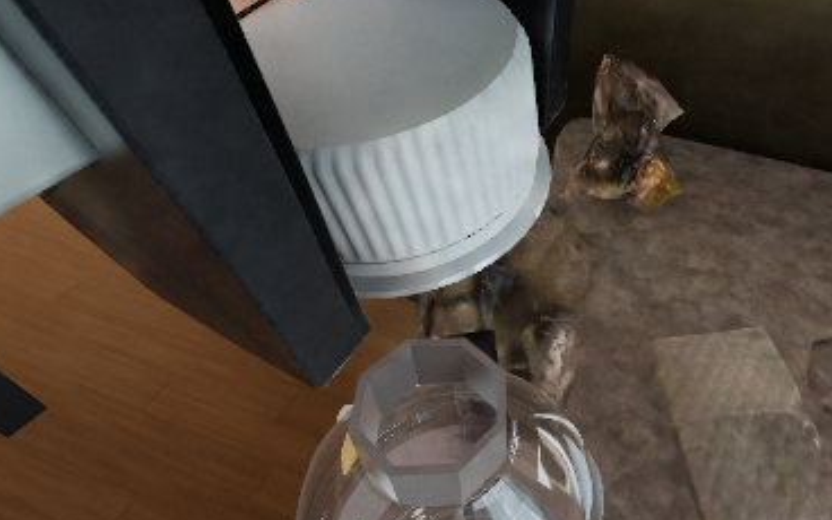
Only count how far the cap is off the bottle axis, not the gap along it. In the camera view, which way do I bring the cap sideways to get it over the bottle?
To the left
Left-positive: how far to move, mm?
2.2 mm
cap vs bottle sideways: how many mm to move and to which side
2.2 mm, left
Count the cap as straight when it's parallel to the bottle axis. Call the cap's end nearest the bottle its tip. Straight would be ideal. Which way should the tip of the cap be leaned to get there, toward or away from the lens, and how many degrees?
Toward the lens, 4°
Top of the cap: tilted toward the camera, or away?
Toward
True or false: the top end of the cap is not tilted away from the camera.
True
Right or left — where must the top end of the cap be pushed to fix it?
It must be pushed to the right.
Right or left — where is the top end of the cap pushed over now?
It is pushed over to the left.
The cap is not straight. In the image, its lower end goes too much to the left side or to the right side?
right
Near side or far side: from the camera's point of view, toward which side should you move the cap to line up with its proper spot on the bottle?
Near side
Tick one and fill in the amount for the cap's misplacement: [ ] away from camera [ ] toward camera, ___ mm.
Away from camera, 4.4 mm
